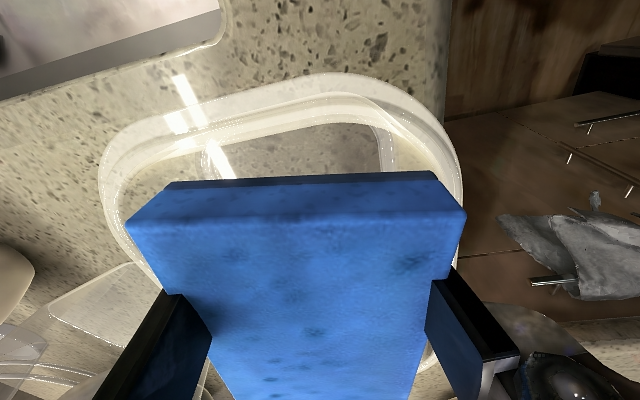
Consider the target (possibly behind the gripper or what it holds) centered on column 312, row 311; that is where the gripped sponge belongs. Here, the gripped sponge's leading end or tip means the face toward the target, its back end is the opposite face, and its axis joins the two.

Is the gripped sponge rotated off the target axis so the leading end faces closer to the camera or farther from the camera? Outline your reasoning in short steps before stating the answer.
If it were straight, the gripped sponge would be seen about 58° from end-on
It's seen about 55° from end-on
Its back end leans 58 - 55 = 3° closer to the camera, so its leading end points farther from the camera
Final answer: Farther

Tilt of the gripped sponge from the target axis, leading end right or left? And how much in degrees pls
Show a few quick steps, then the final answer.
Leading end at (312, 299)
20 mm back along its center line: (309, 354)
If it were straight, that would be at (309, 356)
The difference has a component of 0.5 px left
At about 3.08 px/mm, that's 0.5 / 3.08 = 0.2 mm
Its back end leans asin(0.2 / 20) = 1° that way, so its leading end points right
Final answer: Right, 1°

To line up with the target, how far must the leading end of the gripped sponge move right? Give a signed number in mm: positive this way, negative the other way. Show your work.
Leading end at (312, 299), target at (312, 311)
Gap along the axis ≈ 9.4 mm
Pushed straight in, it lands at (314, 279)
Its miss has a component of 0.1 px right
Scale that way ≈ 2.2 px/mm
Offset = 0.1 / 2.2 = 0.0 mm
Final answer: 0.0

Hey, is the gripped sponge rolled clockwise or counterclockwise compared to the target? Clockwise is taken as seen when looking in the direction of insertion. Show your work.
Across its leading end, its midline runs from (223, 300) to (406, 299)
Matched to the target, that would run from (229, 309) to (407, 288)
So it's rolled about 10° clockwise
Final answer: Clockwise

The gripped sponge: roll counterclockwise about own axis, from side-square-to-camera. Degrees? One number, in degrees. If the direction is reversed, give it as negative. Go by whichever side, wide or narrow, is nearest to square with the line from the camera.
7

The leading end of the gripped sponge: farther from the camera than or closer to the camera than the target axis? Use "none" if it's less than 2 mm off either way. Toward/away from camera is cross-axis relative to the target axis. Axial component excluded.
Closer

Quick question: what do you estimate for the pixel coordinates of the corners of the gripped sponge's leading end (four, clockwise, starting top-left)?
(168, 179), (433, 167), (392, 366), (252, 365)

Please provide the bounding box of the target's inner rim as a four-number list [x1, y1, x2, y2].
[117, 124, 447, 382]

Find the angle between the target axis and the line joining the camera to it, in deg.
60°

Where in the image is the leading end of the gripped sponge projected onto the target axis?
(310, 331)

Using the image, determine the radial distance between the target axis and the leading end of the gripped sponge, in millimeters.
24.9 mm
